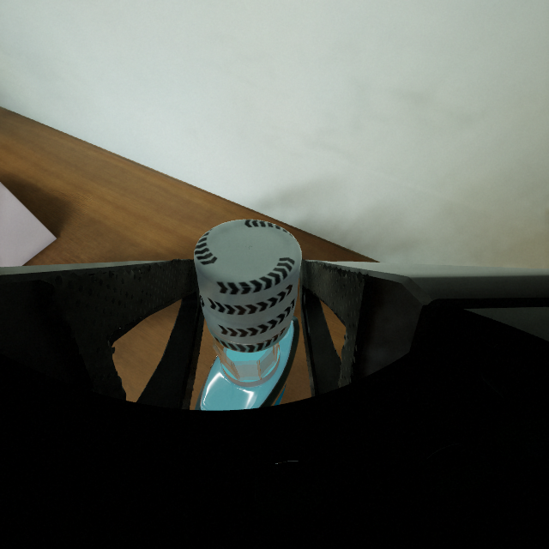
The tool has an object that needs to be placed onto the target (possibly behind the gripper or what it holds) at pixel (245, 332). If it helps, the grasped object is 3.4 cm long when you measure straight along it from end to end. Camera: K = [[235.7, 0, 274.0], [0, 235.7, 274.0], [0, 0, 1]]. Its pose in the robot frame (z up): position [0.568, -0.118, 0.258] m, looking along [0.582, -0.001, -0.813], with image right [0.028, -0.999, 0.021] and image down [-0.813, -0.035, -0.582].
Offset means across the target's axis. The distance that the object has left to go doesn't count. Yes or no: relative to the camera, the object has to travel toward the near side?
Yes
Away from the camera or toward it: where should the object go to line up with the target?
Toward it
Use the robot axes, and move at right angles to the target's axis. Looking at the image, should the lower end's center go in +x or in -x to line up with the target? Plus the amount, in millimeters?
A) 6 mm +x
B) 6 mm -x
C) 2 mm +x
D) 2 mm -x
B
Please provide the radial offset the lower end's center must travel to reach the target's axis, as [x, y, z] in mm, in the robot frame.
[-5.6, 1.2, 0.0]
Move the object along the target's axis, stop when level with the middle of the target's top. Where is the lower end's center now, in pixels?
(250, 318)
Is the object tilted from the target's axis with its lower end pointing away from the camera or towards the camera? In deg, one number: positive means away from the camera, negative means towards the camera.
-8
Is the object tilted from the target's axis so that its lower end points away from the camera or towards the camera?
Towards
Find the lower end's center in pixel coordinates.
(249, 314)
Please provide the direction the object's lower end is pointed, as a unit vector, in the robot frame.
[-0.16, 0.04, -0.99]
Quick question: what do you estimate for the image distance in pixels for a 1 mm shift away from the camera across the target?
2.4
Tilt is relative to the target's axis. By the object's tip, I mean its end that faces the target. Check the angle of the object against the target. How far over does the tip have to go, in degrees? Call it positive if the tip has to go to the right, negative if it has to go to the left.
+5°
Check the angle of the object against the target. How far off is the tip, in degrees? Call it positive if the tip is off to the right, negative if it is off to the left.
-5°
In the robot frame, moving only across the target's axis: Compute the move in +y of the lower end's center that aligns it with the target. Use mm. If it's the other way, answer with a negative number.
+1
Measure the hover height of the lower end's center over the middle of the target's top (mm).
4
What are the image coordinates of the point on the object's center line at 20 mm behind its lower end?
(249, 279)
